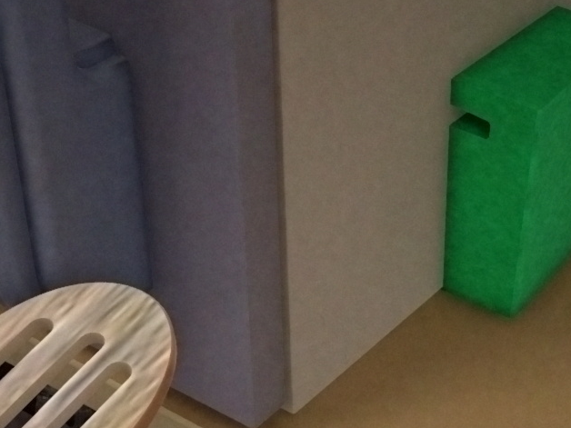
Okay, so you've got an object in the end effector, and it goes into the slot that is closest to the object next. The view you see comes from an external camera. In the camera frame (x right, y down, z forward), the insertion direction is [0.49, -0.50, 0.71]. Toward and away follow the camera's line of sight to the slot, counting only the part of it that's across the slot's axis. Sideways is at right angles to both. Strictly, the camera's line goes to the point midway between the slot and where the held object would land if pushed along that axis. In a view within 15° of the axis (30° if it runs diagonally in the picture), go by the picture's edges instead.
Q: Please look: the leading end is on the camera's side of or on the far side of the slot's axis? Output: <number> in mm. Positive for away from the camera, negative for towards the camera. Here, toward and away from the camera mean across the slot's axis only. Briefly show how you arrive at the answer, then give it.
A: Leading end at (143, 294), slot at (412, 100)
Gap along the axis ≈ 78.2 mm
Pushed straight in, it lands at (417, 78)
Its miss has a component of 17.7 px towards the camera
Scale that way ≈ 4.09 px/mm
Offset = 17.7 / 4.09 = 4.3 mm
Answer: -4.3
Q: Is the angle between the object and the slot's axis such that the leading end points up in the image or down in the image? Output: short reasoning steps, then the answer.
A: Leading end at (143, 294)
20 mm back along its center line: (50, 386)
If it were straight, that would be at (48, 368)
The difference has a component of 15.3 px down in the image
At about 7.33 px/mm, that's 15.3 / 7.33 = 2.1 mm
Its rear end leans asin(2.1 / 20) = 6° that way, so its leading end points up in the image
Answer: up
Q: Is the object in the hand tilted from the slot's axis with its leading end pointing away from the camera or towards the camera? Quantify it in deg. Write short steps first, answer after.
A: Leading end at (143, 294)
20 mm back along its center line: (50, 386)
If it were straight, that would be at (48, 368)
The difference has a component of 12.6 px away from the camera
At about 3.91 px/mm, that's 12.6 / 3.91 = 3.2 mm
Its rear end leans asin(3.2 / 20) = 9° that way, so its leading end points towards the camera
Answer: towards, 9°
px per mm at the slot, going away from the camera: 4.0
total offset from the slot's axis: 5.0 mm
